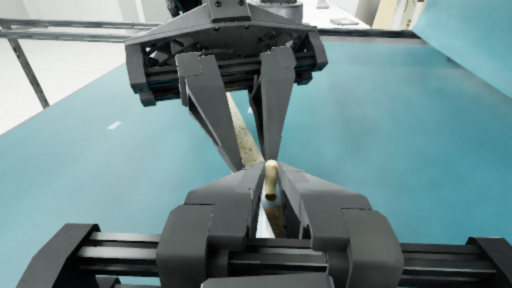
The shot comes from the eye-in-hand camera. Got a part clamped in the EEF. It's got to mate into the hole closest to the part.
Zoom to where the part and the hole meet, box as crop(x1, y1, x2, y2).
crop(230, 150, 330, 250)
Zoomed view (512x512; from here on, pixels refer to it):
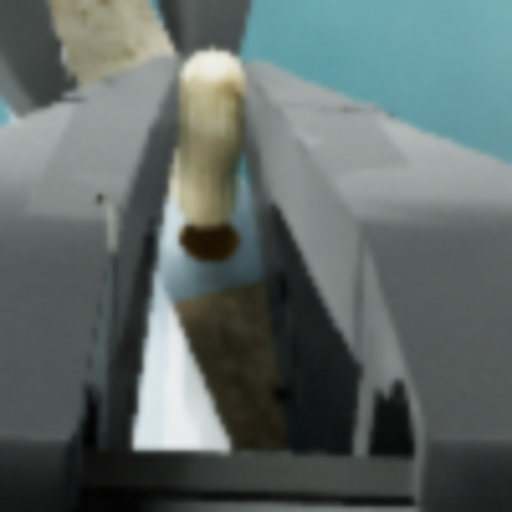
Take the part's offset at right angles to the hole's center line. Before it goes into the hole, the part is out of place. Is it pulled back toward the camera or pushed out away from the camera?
Pushed out
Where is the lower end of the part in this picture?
(206, 210)
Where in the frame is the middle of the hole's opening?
(208, 239)
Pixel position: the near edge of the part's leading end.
(204, 232)
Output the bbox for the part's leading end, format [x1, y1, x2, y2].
[176, 188, 236, 232]
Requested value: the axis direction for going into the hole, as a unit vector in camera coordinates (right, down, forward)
[0.00, 0.82, 0.57]
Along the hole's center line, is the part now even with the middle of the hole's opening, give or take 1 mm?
Yes
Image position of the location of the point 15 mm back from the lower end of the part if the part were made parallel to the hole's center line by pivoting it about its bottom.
(210, 125)
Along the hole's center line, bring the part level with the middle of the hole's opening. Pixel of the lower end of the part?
(205, 212)
